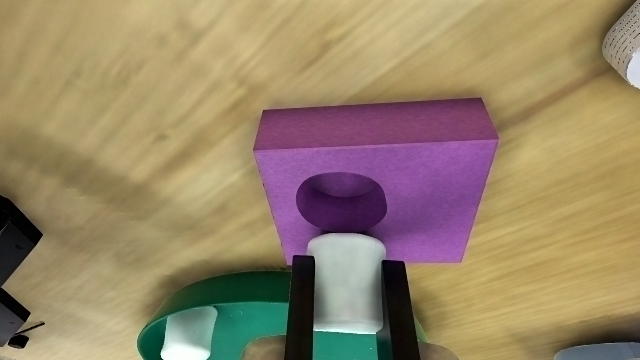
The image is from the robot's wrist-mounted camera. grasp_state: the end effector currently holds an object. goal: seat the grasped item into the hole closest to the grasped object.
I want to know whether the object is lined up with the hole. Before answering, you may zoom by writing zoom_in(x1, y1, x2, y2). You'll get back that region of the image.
zoom_in(200, 70, 480, 350)
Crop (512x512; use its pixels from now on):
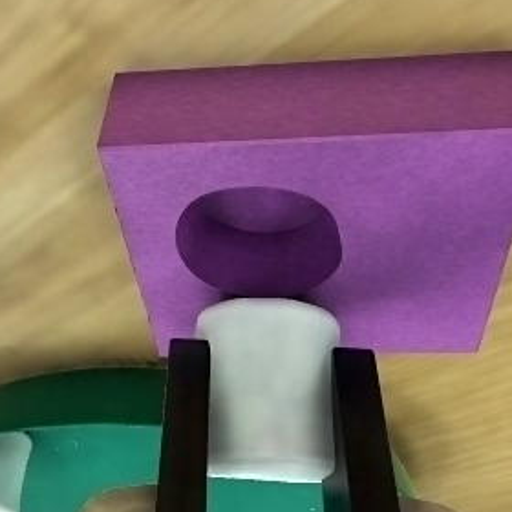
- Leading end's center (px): (267, 315)
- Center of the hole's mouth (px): (257, 247)
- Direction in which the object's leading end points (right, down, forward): [0.05, -0.89, 0.46]
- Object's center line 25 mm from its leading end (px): (264, 451)
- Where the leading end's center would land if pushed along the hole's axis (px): (267, 298)
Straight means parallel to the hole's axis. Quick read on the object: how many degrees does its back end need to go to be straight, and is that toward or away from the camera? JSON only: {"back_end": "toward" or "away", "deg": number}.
{"back_end": "toward", "deg": 17}
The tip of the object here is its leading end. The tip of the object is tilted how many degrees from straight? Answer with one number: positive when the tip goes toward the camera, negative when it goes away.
+17°
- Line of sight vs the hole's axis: 50°
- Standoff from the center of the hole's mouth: 4.2 mm
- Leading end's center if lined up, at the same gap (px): (257, 265)
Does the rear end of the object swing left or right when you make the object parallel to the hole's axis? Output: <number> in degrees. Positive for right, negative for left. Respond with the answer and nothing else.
1
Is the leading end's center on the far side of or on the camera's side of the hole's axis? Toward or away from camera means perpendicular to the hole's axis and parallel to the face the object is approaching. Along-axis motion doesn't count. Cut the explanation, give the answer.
Far side
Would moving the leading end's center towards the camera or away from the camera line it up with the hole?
Towards
